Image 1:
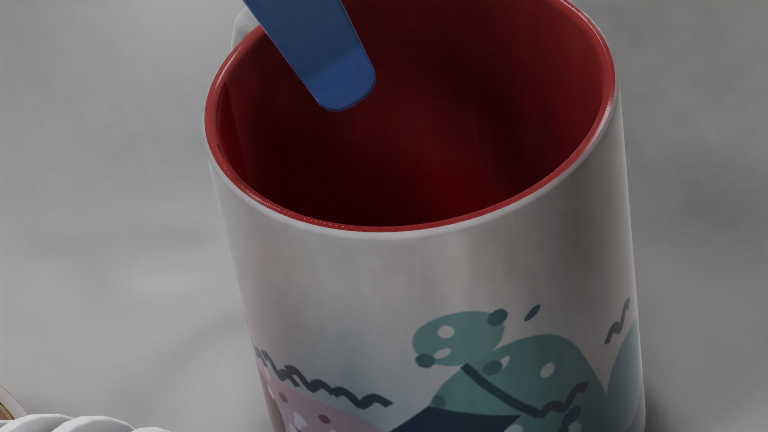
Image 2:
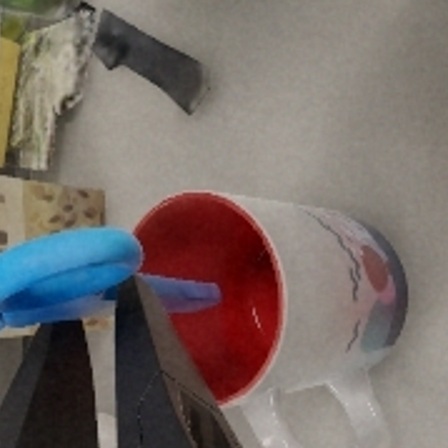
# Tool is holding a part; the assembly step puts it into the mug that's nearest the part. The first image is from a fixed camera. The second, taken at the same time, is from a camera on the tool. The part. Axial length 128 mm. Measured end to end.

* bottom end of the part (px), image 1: (353, 98)
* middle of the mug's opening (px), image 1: (408, 92)
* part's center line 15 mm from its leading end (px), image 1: (321, 45)
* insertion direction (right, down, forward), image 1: [0.13, 0.74, 0.66]
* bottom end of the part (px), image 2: (209, 298)
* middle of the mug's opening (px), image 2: (187, 300)
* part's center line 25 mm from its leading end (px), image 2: (179, 297)
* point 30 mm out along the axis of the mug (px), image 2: (129, 302)
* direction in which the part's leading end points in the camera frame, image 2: [0.57, 0.05, 0.82]
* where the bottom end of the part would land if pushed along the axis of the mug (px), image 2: (210, 298)
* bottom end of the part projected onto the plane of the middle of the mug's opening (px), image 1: (353, 101)
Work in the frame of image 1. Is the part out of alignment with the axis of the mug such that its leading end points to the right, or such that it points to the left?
right
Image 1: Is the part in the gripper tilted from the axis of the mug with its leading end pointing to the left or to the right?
right
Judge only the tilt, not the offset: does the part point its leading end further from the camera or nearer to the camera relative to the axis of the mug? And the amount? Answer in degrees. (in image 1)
1° further
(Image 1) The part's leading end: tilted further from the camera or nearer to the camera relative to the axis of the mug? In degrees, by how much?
1° further
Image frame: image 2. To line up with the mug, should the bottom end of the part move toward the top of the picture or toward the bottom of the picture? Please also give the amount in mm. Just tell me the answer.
0.3 mm down
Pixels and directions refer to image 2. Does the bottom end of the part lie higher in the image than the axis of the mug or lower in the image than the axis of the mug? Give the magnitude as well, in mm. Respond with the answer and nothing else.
0.3 mm higher
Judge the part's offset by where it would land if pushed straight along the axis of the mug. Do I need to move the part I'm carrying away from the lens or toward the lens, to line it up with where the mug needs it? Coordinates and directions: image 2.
I need to move it away from the lens.
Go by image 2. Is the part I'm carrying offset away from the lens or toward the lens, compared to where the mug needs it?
It's offset toward the lens.
